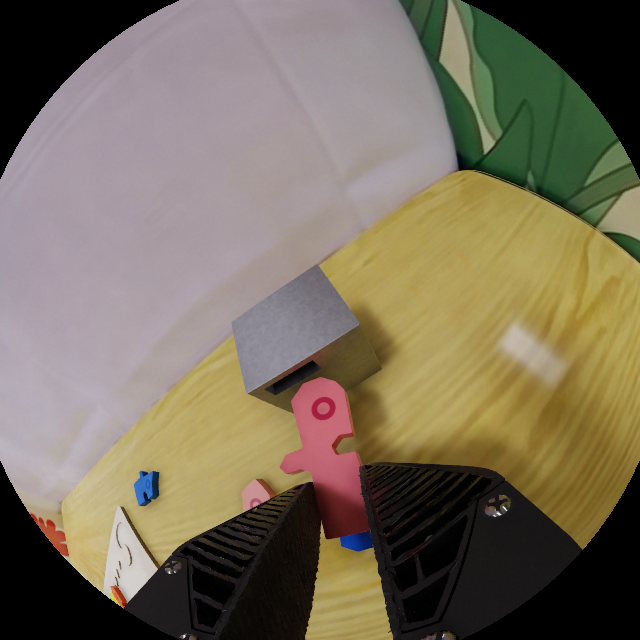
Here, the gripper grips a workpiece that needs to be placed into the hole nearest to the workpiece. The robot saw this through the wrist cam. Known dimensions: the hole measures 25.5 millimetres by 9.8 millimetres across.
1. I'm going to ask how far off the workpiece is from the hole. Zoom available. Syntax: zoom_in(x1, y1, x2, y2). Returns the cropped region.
zoom_in(220, 300, 470, 550)
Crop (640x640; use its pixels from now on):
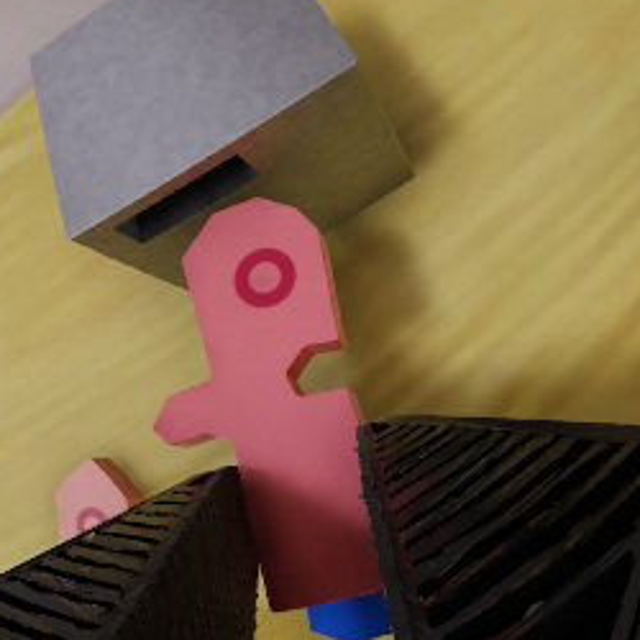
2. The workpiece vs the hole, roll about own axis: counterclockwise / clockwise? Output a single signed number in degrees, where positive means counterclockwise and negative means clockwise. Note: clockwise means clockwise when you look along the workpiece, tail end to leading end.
-8.2
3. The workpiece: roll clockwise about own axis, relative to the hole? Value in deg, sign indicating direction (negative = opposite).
8.2
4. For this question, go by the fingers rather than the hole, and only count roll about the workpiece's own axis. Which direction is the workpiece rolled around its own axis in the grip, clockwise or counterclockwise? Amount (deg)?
Counterclockwise, 0.1 deg
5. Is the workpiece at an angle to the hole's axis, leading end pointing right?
Yes
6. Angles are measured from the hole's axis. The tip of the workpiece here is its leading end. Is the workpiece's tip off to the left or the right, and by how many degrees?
The right, 9.5°
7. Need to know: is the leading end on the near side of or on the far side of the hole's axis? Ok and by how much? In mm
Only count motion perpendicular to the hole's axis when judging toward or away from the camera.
Far side, 3.1 mm
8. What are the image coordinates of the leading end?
[243, 212]
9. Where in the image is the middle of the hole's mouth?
[186, 202]
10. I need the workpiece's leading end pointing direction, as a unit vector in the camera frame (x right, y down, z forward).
[-0.22, -0.71, 0.67]
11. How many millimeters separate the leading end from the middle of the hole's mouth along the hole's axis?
4.4 mm
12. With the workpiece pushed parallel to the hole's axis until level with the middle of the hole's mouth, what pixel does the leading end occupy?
[234, 192]
